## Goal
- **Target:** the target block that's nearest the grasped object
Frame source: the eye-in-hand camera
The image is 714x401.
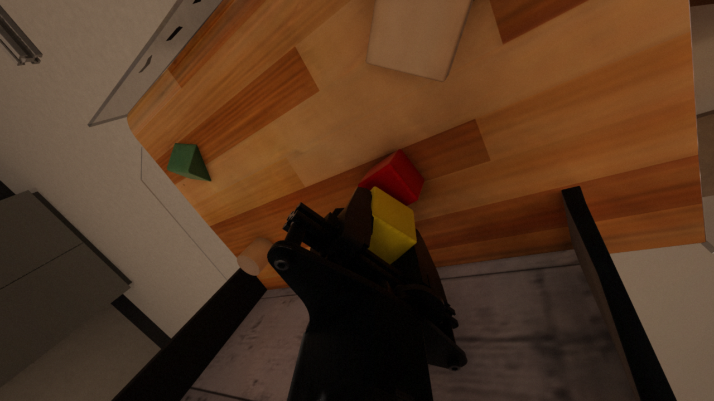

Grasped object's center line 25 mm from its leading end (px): (378, 240)
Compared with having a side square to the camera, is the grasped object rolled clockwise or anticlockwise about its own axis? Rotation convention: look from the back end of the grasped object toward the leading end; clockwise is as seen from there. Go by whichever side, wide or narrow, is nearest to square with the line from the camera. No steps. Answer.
Clockwise
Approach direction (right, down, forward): [0.35, -0.52, 0.78]
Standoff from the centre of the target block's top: 13 mm
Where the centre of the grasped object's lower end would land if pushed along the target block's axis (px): (385, 202)
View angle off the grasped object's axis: 37 deg
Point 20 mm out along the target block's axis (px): (377, 210)
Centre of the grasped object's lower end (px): (380, 213)
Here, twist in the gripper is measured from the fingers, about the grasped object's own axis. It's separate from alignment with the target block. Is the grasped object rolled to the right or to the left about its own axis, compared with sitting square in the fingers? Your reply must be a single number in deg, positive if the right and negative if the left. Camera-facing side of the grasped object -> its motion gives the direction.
-6
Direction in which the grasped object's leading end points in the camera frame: [0.10, -0.57, 0.82]
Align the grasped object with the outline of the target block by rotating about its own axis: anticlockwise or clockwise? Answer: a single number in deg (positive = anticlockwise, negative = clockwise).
-13
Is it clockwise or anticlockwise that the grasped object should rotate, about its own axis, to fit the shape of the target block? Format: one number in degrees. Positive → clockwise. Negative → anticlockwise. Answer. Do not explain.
13
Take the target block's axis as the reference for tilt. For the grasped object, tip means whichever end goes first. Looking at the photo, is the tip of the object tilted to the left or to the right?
To the left.
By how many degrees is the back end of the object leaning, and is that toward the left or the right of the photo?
14°, toward the right.
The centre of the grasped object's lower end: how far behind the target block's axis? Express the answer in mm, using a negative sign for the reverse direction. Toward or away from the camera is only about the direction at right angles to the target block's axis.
7
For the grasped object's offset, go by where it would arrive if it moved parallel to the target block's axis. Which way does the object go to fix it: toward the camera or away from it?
Toward the camera, 7 mm.
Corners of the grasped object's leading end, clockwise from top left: (374, 184), (414, 210), (384, 237), (347, 215)
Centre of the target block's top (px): (386, 193)
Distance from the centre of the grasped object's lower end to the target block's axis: 7 mm
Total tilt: 15 deg
